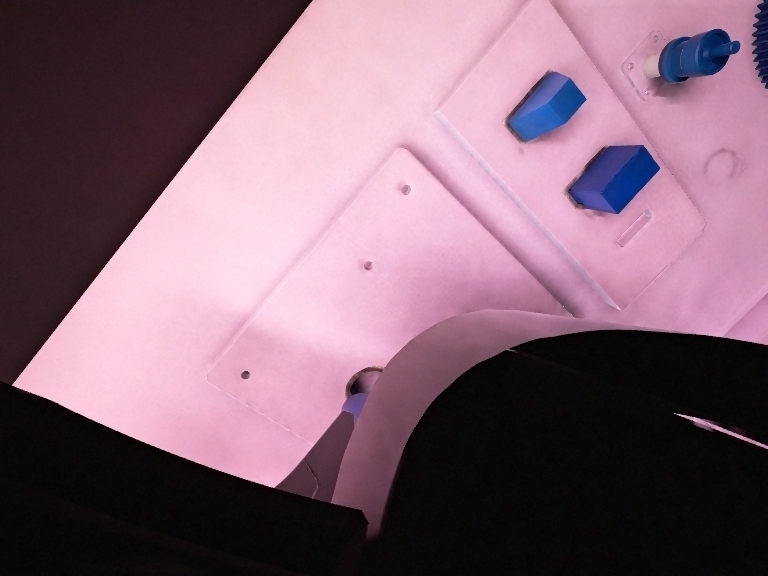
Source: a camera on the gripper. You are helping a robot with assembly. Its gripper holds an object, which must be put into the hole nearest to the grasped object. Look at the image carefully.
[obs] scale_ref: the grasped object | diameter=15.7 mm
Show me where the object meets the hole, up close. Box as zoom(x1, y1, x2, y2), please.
zoom(290, 350, 400, 460)
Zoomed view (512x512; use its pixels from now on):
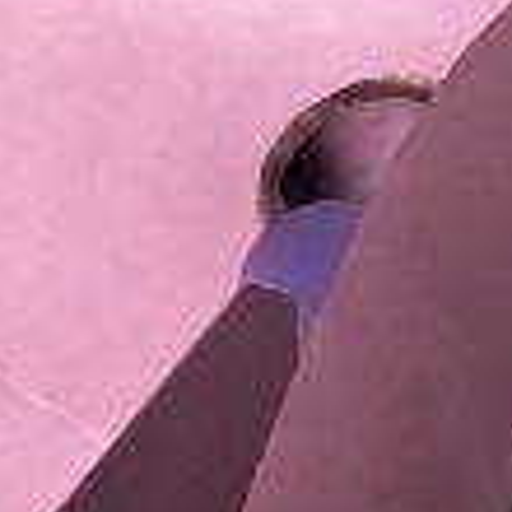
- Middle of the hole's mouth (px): [385, 194]
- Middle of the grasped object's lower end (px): [331, 292]
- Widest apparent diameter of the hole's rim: 215 px
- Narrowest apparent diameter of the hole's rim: 183 px
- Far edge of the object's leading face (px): [356, 382]
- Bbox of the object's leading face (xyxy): [236, 198, 425, 387]
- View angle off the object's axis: 19°
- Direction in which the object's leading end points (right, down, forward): [-0.13, -0.02, 0.99]
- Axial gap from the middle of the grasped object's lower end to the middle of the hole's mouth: 8.6 mm
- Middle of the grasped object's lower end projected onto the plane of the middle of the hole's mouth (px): [317, 235]

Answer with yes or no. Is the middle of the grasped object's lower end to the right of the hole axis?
No

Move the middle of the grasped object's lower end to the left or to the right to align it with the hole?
Right

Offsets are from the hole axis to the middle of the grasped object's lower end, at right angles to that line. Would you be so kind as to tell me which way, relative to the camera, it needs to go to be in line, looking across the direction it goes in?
Toward the camera

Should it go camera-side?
Yes.

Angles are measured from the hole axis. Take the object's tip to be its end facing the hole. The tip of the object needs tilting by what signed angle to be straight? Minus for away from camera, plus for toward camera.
+17°

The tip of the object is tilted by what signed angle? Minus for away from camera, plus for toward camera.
-17°
